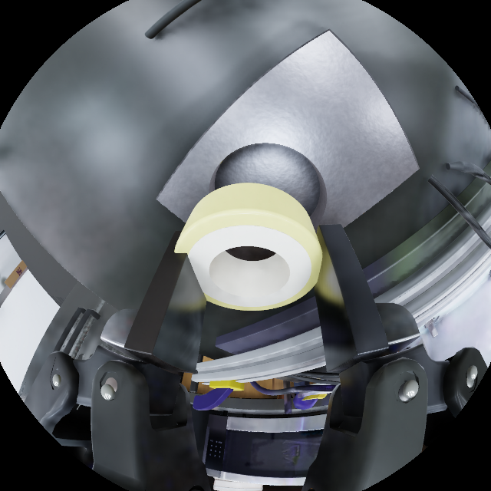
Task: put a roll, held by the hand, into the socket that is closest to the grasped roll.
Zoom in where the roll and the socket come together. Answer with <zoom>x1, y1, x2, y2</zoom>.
<zoom>110, 50, 390, 330</zoom>
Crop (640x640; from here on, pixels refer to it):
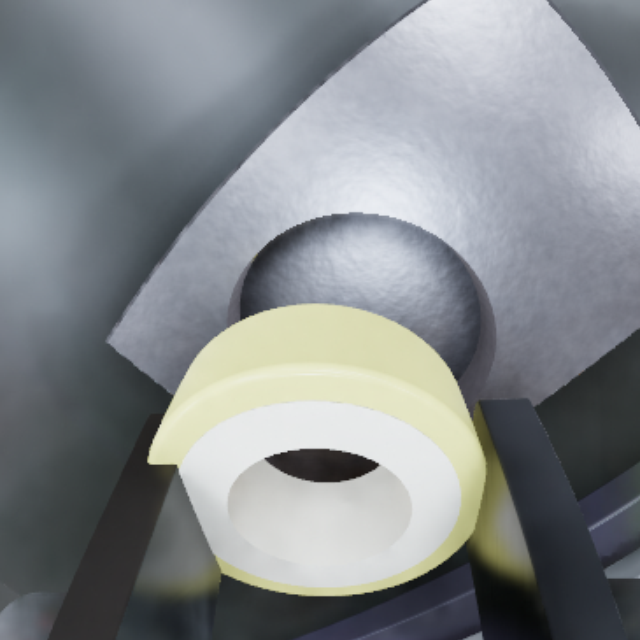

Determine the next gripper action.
Tilt the roll's back end 4° left and 2° to the near side, pivoting on its leading end. Move the roll 6 mm right and 9 mm to the near side. Then slide it straight in.
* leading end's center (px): (323, 431)
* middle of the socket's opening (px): (363, 343)
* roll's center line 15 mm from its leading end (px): (325, 505)
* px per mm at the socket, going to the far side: 5.6
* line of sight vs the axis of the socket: 23°
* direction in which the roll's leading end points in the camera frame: [0.01, -0.63, 0.77]
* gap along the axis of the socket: 13 mm
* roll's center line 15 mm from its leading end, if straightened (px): (317, 502)
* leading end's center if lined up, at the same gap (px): (366, 380)
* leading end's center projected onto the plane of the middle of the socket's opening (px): (327, 388)
